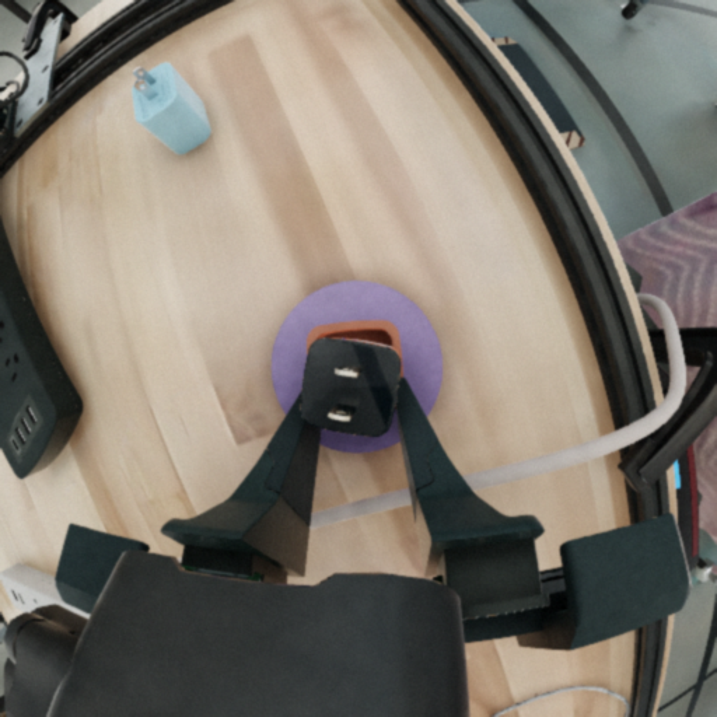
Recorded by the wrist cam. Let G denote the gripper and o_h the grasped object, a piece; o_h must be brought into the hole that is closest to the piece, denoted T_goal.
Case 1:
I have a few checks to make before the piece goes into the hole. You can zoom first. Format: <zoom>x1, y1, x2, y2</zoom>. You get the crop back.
<zoom>280, 280, 450, 450</zoom>
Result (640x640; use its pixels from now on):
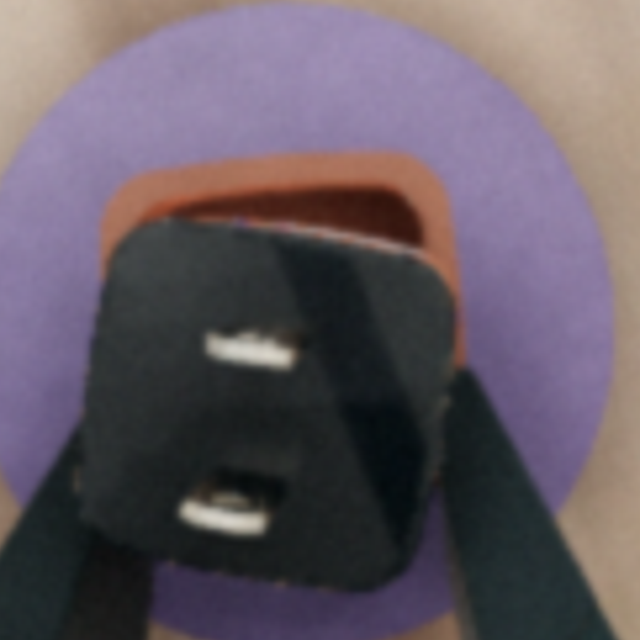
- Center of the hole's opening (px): (281, 332)
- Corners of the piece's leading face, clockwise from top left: (189, 207), (463, 253), (417, 519), (148, 470)
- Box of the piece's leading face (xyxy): [148, 207, 463, 519]
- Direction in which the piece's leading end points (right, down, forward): [0.10, -0.05, 0.99]
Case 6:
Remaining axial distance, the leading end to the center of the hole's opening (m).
Hard to tell from nearly end-on: roughly 0.0000 to 0.0050 m. A side view would settle it.
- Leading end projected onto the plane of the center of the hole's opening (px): (306, 361)
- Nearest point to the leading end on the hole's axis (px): (278, 334)
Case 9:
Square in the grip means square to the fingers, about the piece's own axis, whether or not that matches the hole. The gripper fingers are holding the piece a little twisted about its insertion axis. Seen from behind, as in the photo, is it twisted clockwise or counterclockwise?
Clockwise
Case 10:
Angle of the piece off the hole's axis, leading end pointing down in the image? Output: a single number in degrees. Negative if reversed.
-1
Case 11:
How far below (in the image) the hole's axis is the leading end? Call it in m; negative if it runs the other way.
0.0033
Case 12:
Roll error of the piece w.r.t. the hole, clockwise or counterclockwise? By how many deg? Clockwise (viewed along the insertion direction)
Clockwise, 14°
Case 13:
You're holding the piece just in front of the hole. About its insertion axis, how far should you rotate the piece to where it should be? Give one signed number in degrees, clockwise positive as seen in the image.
-14°
